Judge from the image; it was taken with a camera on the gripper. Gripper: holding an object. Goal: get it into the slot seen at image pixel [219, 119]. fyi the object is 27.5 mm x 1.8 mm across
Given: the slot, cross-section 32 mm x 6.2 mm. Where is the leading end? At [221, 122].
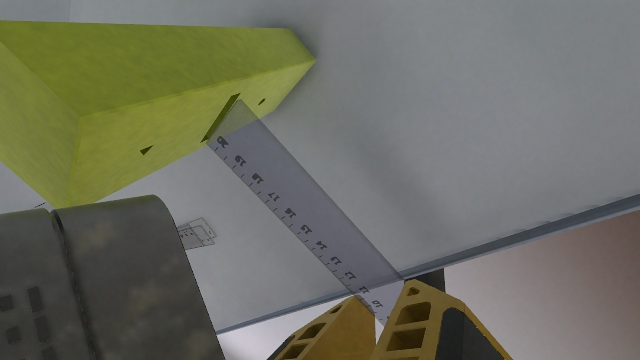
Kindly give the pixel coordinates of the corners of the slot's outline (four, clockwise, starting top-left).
[231, 95], [241, 92], [209, 138], [199, 143]
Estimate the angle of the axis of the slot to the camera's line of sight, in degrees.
74.1°
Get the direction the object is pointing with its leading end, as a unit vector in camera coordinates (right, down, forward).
[-0.66, -0.73, -0.17]
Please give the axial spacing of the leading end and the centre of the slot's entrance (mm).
5 mm
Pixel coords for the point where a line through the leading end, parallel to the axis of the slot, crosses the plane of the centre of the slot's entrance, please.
[212, 112]
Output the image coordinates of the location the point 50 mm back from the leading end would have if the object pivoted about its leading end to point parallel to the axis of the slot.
[308, 214]
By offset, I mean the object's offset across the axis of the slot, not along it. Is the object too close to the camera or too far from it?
Too close
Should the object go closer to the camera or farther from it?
Farther
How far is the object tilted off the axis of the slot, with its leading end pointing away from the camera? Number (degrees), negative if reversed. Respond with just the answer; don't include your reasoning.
-1.2
